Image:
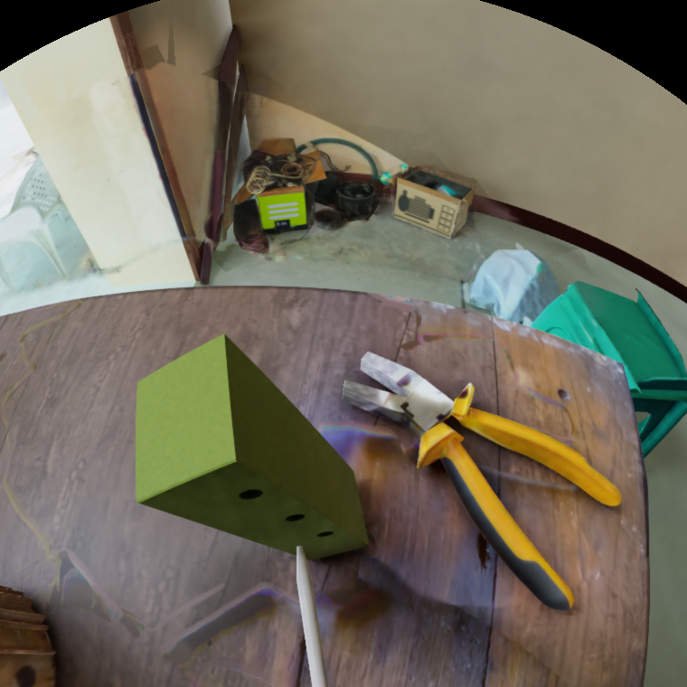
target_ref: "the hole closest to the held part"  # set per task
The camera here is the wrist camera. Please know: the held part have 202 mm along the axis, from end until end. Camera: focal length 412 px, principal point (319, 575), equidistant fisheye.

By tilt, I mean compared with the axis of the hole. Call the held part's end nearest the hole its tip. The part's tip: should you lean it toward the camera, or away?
toward

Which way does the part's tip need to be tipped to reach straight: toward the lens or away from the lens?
Toward the lens, by 4°.

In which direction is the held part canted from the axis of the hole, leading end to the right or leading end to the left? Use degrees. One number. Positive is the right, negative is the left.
1
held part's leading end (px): (299, 546)
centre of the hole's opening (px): (295, 517)
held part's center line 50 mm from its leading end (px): (320, 681)
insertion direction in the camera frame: [-0.17, -0.97, 0.17]
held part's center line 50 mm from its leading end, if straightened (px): (322, 680)
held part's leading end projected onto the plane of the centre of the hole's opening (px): (294, 516)
